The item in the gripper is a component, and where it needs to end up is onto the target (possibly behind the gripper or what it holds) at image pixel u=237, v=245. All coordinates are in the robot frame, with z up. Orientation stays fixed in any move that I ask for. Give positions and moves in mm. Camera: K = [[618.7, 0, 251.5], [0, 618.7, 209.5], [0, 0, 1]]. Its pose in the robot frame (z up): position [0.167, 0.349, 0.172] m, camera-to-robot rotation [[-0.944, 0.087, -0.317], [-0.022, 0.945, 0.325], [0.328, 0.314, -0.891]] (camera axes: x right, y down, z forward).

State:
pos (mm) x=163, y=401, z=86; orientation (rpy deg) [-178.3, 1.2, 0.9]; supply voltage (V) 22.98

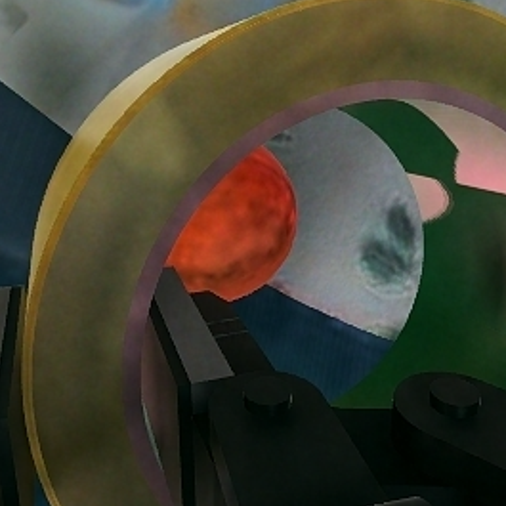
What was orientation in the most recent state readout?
[-178.3, 1.2, 0.9]

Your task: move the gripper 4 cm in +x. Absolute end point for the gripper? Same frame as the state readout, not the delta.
x=203, y=401, z=86

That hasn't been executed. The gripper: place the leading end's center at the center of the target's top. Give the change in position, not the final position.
x=3, y=2, z=-19
